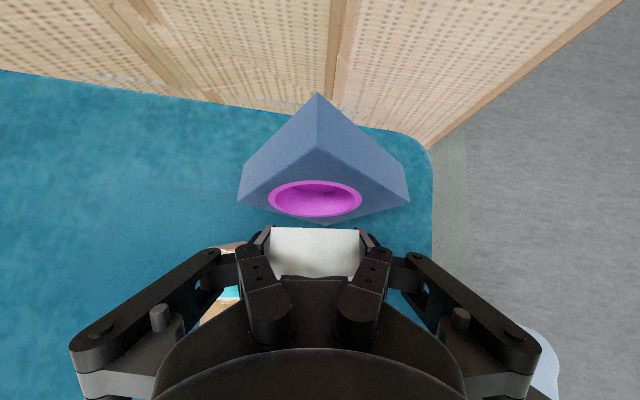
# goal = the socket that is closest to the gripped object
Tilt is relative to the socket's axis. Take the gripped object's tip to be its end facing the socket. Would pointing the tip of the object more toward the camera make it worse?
Yes

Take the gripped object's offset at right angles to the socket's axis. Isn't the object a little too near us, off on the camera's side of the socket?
Yes

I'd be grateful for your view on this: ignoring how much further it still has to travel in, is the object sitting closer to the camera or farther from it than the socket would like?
closer

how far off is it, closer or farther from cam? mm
closer, 4.1 mm
